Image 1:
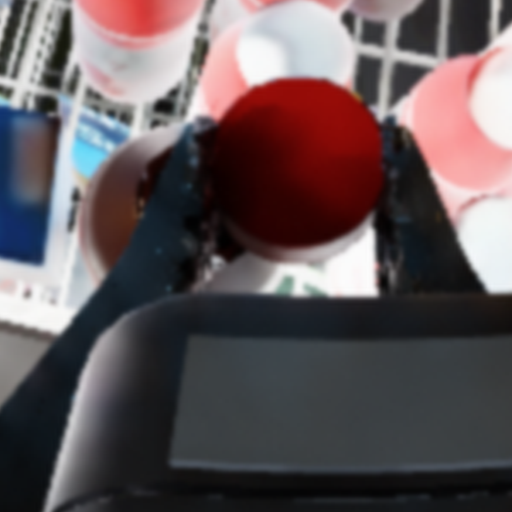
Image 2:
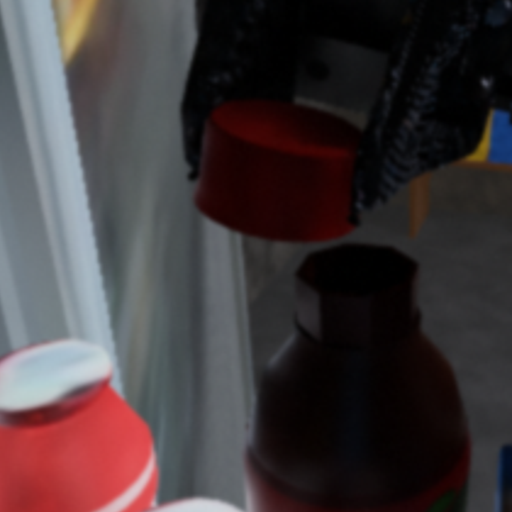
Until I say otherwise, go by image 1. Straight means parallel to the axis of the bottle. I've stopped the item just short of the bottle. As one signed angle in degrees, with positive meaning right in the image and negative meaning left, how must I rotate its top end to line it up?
11°
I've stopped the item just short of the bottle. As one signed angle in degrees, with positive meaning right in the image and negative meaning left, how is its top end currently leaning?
-11°
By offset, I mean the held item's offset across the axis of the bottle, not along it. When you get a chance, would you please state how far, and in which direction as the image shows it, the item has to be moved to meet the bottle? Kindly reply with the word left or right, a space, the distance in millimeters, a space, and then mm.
left 14.8 mm
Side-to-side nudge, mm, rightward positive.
-14.8 mm
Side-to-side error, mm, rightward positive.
14.8 mm
